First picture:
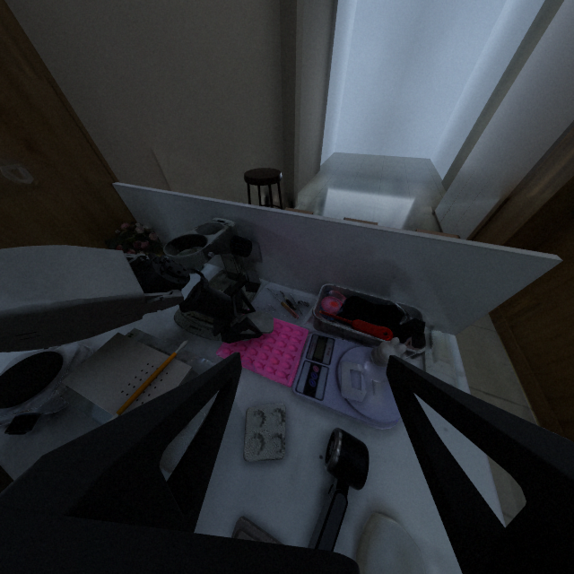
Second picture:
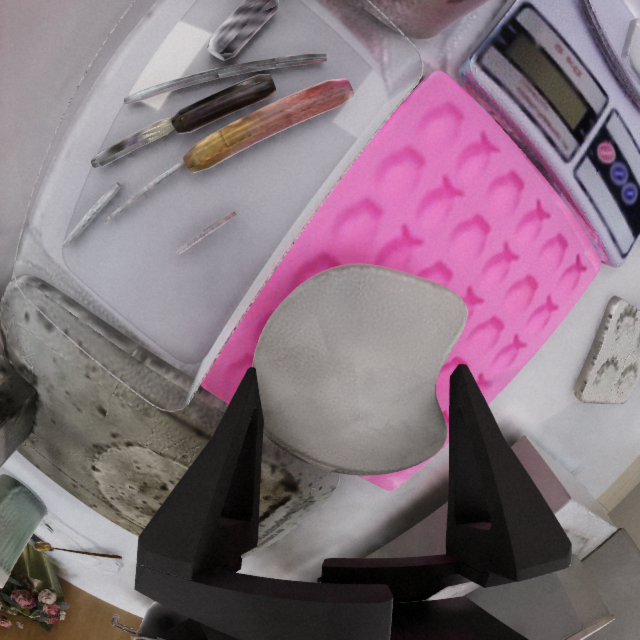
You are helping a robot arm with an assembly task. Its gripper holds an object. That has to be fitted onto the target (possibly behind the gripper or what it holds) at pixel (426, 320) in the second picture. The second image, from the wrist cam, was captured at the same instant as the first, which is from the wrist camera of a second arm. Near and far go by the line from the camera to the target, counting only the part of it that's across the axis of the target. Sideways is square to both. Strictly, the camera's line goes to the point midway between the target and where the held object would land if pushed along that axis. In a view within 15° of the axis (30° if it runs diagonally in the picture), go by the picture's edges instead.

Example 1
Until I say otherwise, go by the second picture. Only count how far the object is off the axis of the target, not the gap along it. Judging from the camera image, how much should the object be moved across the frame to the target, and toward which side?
36 mm toward the right
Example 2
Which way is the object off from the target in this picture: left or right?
left
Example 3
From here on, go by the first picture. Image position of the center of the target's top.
(264, 341)
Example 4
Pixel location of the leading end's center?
(255, 325)
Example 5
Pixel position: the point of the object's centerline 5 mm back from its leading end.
(255, 324)
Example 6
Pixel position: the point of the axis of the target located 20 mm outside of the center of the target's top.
(264, 337)
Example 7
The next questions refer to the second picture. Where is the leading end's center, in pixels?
(364, 381)
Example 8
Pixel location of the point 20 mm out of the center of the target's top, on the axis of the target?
(442, 338)
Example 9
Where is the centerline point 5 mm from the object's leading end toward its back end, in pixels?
(364, 388)
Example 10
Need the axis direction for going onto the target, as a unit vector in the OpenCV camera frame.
[-0.05, -0.37, 0.93]
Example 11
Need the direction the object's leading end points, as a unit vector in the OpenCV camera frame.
[0.10, -0.39, 0.92]
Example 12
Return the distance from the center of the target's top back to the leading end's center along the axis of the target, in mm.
28
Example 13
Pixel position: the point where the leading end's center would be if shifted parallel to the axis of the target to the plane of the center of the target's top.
(354, 350)
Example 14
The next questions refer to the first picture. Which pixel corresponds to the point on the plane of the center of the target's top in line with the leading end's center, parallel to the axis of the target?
(257, 331)
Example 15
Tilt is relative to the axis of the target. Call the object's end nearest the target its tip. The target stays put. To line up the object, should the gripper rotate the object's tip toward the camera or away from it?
Rotate the tip 8.6° away from the camera.
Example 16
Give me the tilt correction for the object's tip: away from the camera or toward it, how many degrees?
Away from the camera, 8.6°
